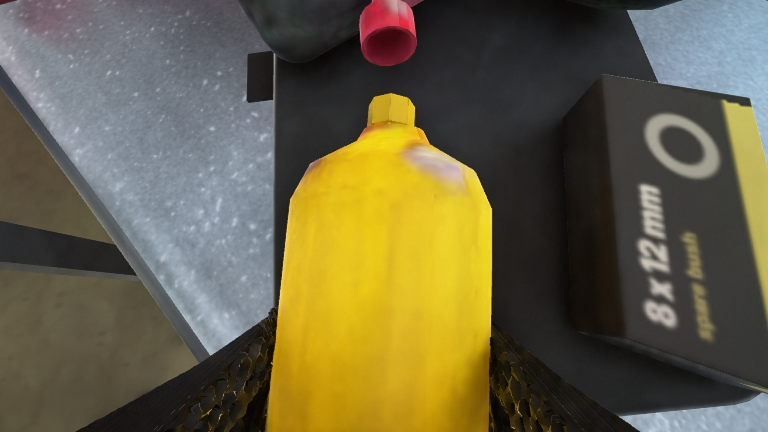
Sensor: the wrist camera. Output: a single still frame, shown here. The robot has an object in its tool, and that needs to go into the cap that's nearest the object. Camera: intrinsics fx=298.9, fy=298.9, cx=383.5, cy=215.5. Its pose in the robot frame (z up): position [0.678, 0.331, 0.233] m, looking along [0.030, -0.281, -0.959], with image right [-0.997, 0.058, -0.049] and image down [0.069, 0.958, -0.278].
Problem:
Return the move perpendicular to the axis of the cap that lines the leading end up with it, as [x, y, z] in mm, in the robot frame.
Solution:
[-0.6, -0.2, -1.9]

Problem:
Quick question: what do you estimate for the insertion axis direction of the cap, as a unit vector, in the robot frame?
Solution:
[0.00, -1.00, 0.08]

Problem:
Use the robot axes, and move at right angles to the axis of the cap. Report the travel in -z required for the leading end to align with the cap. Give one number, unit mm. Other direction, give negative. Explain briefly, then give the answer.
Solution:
Move right ≈ 0.5 mm, along [-1.00, 0.00, 0.03]
Move away from the camera ≈ 1.9 mm, along [-0.03, -0.08, -1.00]
z: 0.5 × 0.03 + 1.9 × -1.0 = -1.9 mm
=> +1.9

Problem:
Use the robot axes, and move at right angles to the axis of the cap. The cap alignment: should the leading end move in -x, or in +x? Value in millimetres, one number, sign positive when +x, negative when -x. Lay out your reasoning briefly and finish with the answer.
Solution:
Move right ≈ 0.5 mm, along [-1.00, 0.00, 0.03]
Move away from the camera ≈ 1.9 mm, along [-0.03, -0.08, -1.00]
x: 0.5 × -1.0 + 1.9 × -0.03 = -0.6 mm
=> -0.6

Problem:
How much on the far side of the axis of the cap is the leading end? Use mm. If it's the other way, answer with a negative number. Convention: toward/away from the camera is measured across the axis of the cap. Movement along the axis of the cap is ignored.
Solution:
-1.9

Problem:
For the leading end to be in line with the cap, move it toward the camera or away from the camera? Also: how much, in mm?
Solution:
1.9 mm away

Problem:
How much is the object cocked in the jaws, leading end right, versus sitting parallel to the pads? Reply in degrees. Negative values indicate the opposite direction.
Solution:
+2

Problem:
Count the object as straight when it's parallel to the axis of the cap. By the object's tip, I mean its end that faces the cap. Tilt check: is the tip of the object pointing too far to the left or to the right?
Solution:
right

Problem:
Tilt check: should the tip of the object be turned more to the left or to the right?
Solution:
left
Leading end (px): (391, 106)
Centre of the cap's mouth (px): (388, 47)
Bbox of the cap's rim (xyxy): [365, 27, 412, 63]
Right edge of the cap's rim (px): (412, 44)
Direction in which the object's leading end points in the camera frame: [0.07, -0.98, 0.19]
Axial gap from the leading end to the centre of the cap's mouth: 24.6 mm
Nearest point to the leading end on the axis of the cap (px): (393, 109)
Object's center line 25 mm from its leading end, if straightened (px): (397, 178)
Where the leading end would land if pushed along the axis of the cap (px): (387, 43)
